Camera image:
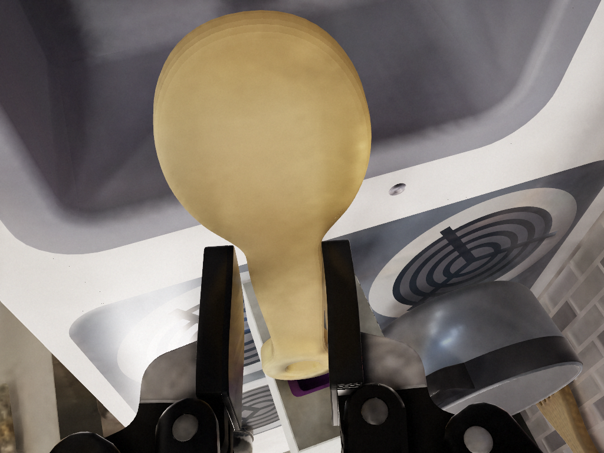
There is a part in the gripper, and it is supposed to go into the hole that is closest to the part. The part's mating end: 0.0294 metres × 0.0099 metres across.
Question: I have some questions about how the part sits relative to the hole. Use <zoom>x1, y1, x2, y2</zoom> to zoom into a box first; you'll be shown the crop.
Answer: <zoom>210, 190, 440, 420</zoom>
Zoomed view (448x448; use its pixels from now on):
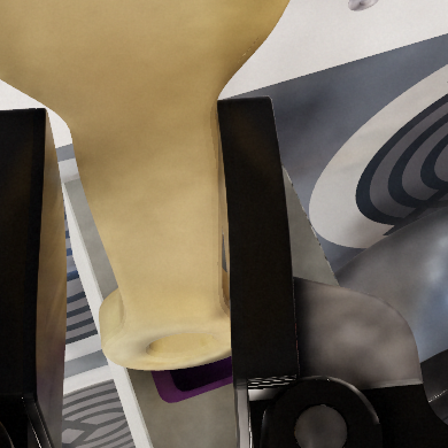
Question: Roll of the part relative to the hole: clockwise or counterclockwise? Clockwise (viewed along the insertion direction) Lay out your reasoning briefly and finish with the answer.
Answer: Across its leading end, its midline runs from (150, 351) to (214, 342)
Matched to the hole, that would run from (152, 358) to (212, 336)
So it's rolled about 12° clockwise
Answer: clockwise
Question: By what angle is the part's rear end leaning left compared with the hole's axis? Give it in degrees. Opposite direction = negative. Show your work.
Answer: Leading end at (182, 347)
50 mm back along its center line: (166, 242)
If it were straight, that would be at (187, 238)
The difference has a component of 19.9 px left
At about 6.24 px/mm, that's 19.9 / 6.24 = 3.2 mm
Its rear end leans asin(3.2 / 50) = 4° that way, so its leading end points right
Answer: 4
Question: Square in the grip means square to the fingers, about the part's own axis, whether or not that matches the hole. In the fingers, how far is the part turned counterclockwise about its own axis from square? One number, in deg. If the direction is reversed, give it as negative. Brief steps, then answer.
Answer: Across its leading end, its midline runs from (150, 351) to (214, 342)
Square in the fingers, that would run from (150, 349) to (214, 344)
So it's rolled about 4° counterclockwise
Answer: 4
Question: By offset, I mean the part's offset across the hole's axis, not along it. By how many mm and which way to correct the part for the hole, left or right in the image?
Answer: 11.5 mm right
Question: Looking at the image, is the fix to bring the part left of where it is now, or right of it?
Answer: The fix is to bring it right.
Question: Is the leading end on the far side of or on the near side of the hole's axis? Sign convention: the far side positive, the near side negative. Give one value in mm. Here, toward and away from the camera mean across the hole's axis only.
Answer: -3.2
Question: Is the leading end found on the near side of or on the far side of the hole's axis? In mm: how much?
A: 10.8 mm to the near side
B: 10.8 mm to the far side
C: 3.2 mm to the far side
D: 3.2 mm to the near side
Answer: D
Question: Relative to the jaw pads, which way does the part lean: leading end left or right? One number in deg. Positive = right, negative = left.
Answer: 1
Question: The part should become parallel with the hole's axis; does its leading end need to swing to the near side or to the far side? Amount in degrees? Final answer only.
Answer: near side, 1°
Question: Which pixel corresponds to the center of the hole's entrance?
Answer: (241, 341)
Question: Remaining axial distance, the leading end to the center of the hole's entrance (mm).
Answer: 1.8 mm
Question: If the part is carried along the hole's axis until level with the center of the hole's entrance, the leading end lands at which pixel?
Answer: (182, 350)
